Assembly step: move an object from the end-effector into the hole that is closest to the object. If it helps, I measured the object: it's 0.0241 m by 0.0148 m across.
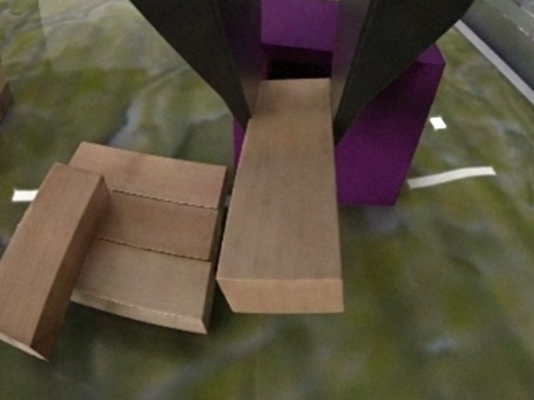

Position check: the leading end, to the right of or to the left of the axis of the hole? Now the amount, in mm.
Left, 2.2 mm
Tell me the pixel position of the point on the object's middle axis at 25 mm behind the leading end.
(292, 144)
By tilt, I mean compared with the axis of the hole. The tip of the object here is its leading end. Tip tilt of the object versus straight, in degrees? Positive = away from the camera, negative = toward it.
+4°
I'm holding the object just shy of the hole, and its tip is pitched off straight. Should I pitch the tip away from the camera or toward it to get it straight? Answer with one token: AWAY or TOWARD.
TOWARD
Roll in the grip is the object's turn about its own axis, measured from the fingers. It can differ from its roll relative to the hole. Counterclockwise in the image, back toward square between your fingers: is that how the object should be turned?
No
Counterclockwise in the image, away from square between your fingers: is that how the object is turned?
Yes
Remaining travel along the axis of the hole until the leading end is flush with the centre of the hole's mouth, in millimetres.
7.7 mm
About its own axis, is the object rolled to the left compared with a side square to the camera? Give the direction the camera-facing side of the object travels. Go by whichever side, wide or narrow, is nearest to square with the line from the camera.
Yes
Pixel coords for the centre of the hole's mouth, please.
(303, 84)
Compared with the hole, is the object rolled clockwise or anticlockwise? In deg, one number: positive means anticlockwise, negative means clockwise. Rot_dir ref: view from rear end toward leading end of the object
10
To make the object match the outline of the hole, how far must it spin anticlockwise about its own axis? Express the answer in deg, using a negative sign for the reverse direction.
-10
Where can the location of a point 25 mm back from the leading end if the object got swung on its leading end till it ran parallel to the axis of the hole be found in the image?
(291, 148)
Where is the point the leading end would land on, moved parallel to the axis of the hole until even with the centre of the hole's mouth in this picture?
(297, 84)
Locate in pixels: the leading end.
(295, 97)
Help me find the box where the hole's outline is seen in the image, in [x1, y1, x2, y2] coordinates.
[264, 58, 344, 107]
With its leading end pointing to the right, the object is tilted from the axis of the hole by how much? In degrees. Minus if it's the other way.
0
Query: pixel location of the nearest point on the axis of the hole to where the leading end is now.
(302, 97)
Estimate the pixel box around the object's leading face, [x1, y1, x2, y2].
[258, 77, 331, 116]
